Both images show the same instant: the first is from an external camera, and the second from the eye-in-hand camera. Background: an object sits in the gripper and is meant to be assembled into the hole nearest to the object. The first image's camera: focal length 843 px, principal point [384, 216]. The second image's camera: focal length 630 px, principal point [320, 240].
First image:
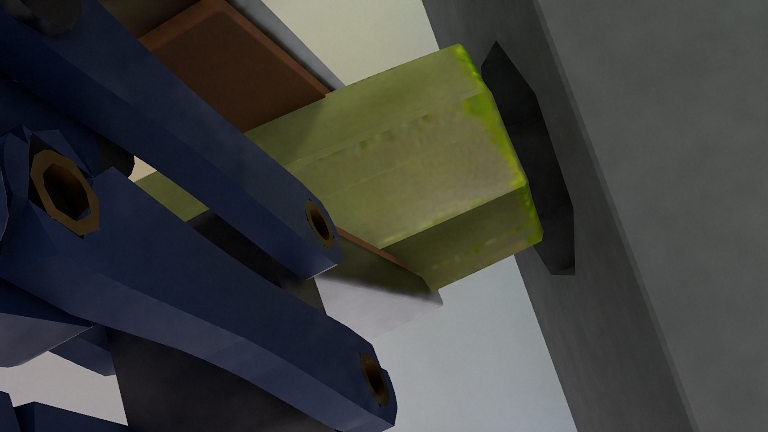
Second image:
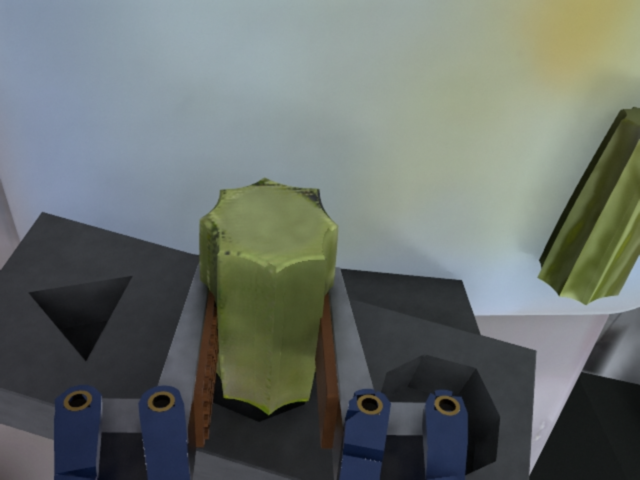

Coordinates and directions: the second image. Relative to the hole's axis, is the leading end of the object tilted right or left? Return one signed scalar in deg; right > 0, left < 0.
1
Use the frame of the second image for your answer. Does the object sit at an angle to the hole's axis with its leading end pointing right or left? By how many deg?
right, 1 deg
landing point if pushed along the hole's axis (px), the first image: [518, 136]
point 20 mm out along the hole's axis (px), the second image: [259, 332]
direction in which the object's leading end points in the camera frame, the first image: [0.92, -0.39, -0.07]
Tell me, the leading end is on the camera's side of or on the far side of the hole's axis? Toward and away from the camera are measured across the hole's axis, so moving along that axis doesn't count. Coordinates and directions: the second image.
camera's side
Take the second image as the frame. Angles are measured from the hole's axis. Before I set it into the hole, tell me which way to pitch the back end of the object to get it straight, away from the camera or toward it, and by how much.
Toward the camera by 9°
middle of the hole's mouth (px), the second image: [257, 359]
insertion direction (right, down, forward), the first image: [0.94, -0.32, 0.08]
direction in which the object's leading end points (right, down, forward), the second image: [-0.08, 0.72, 0.69]
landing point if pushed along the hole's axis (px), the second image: [266, 370]
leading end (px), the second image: [267, 366]
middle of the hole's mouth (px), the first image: [523, 162]
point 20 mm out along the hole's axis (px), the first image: [421, 196]
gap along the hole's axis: 3.3 mm
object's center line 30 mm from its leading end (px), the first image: [350, 206]
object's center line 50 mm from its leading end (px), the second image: [271, 269]
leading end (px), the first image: [501, 142]
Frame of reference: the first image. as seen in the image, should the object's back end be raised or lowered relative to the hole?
it should be raised.
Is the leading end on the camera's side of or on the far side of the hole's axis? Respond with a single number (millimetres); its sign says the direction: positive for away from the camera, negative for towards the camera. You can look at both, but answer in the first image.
-2.7
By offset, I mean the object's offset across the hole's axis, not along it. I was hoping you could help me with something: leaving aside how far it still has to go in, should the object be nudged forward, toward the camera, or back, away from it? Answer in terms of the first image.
back
